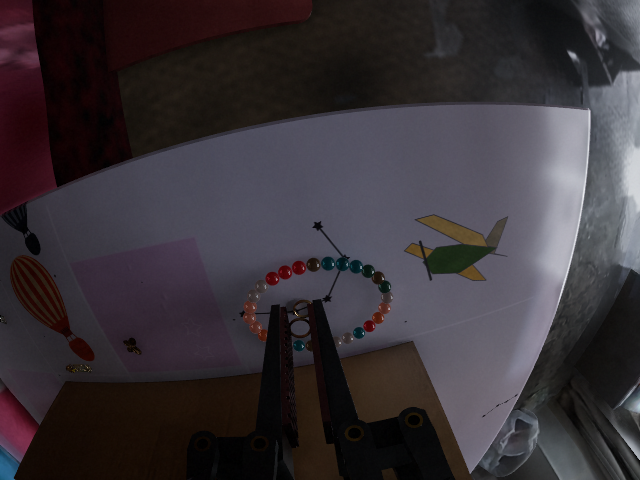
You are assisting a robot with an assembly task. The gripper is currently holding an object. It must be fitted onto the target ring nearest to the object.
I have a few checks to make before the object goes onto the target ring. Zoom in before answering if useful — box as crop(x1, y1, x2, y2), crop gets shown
crop(250, 270, 350, 370)
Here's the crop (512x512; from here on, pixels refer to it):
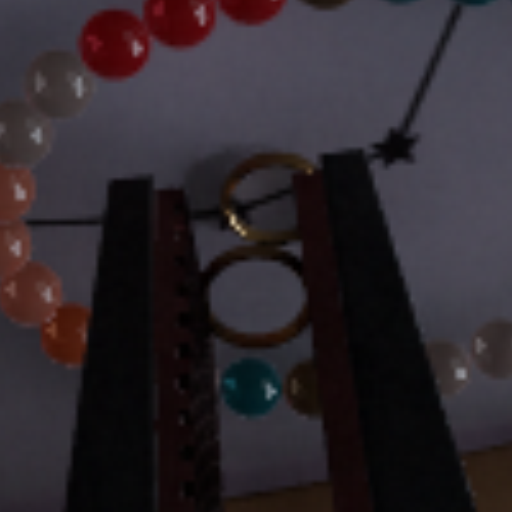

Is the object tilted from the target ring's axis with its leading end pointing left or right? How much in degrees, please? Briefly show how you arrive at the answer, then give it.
Leading end at [253, 292]
10 mm back along its center line: [256, 345]
If it were straight, that would be at [259, 354]
The difference has a component of 1.7 px left
At about 10.04 px/mm, that's 1.7 / 10.04 = 0.2 mm
Its tail end leans asin(0.2 / 10) = 1° that way, so its leading end points right
Answer: 1° right

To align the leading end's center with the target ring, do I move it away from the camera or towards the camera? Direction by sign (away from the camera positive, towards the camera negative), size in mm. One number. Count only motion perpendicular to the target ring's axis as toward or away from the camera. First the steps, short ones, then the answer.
Leading end at [253, 292], target ring at [278, 207]
Gap along the axis ≈ 16.0 mm
Pushed straight on, it lands at [245, 205]
Its miss has a component of 5.8 px towards the camera
Scale that way ≈ 7.05 px/mm
Offset = 5.8 / 7.05 = 0.8 mm
Answer: 0.8

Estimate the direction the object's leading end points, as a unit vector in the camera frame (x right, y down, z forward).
[-0.09, -0.27, 0.96]

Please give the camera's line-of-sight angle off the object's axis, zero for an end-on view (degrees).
32
